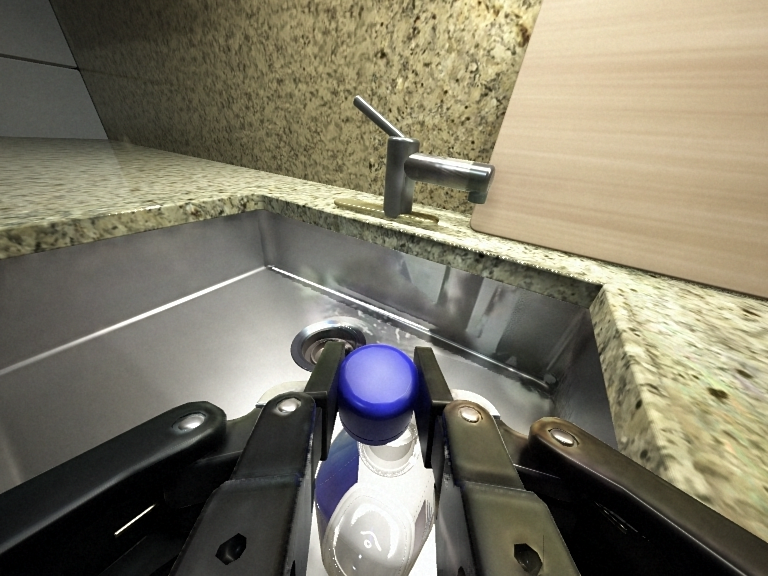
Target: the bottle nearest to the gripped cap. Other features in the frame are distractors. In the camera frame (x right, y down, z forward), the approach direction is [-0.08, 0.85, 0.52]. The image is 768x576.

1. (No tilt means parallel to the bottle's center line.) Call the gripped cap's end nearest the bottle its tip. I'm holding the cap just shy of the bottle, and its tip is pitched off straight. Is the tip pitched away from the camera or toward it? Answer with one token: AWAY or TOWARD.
AWAY
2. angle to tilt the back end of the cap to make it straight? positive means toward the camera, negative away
-4°
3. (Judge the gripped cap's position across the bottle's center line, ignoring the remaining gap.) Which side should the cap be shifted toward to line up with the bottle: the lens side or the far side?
the far side
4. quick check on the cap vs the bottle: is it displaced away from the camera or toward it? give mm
toward the camera, 4.6 mm
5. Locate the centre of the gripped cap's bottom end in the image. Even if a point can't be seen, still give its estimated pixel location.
[375, 405]
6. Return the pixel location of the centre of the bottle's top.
[393, 415]
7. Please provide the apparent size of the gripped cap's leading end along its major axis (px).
74 px
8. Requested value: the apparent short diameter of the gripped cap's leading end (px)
72 px
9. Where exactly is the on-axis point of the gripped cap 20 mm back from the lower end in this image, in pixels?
[378, 376]
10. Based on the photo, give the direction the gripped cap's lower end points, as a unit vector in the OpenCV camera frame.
[-0.07, 0.81, 0.58]
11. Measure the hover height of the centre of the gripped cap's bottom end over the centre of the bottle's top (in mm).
11.9 mm
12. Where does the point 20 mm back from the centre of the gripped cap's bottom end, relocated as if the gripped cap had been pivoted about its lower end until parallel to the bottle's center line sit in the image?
[379, 372]
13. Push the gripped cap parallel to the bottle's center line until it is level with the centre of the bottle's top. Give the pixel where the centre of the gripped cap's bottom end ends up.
[374, 422]
